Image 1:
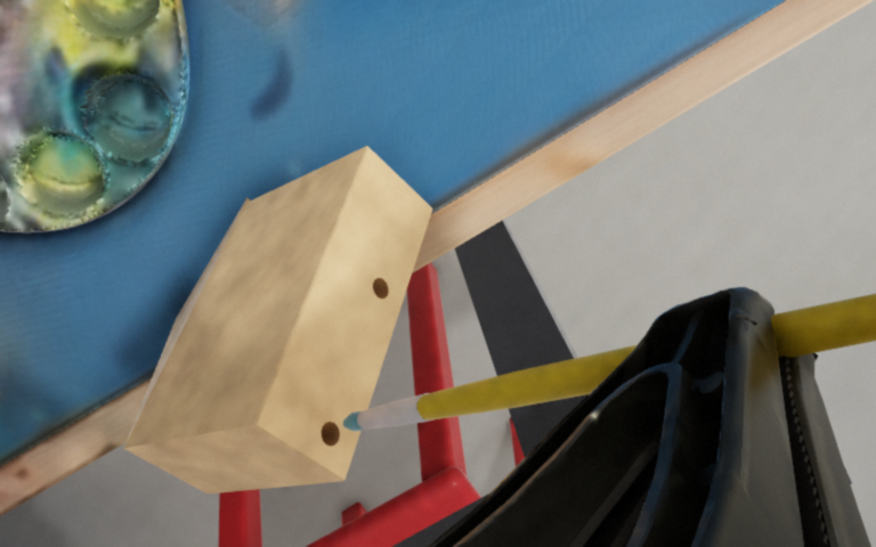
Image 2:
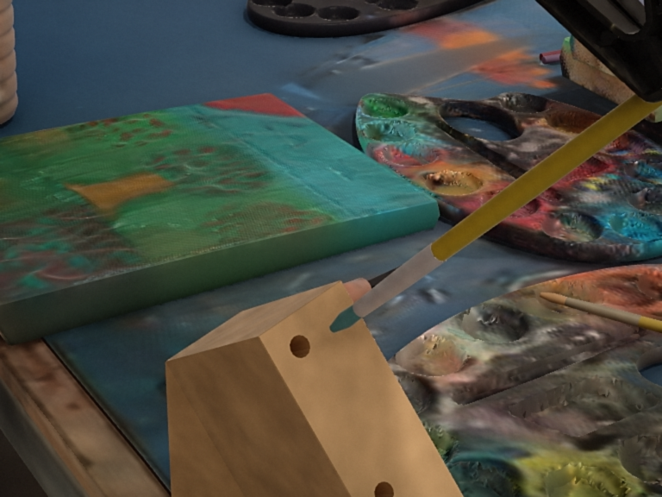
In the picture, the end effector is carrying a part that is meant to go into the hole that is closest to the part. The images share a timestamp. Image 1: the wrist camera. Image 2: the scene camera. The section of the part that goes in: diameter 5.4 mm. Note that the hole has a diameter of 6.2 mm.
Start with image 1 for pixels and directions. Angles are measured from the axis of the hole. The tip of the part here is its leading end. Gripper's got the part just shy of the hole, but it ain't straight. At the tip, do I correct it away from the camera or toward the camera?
Toward

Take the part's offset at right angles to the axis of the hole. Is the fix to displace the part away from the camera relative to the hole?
Yes

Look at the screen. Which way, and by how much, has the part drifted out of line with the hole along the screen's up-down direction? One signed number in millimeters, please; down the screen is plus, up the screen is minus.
-1.9 mm
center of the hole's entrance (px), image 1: (330, 433)
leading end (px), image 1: (346, 423)
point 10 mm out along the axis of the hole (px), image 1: (357, 429)
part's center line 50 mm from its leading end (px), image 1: (443, 403)
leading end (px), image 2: (331, 329)
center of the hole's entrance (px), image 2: (299, 346)
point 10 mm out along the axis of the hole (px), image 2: (318, 342)
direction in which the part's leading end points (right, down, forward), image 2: [-0.58, 0.46, 0.67]
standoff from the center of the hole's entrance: 11.3 mm
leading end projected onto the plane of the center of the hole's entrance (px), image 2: (311, 334)
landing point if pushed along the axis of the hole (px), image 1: (316, 428)
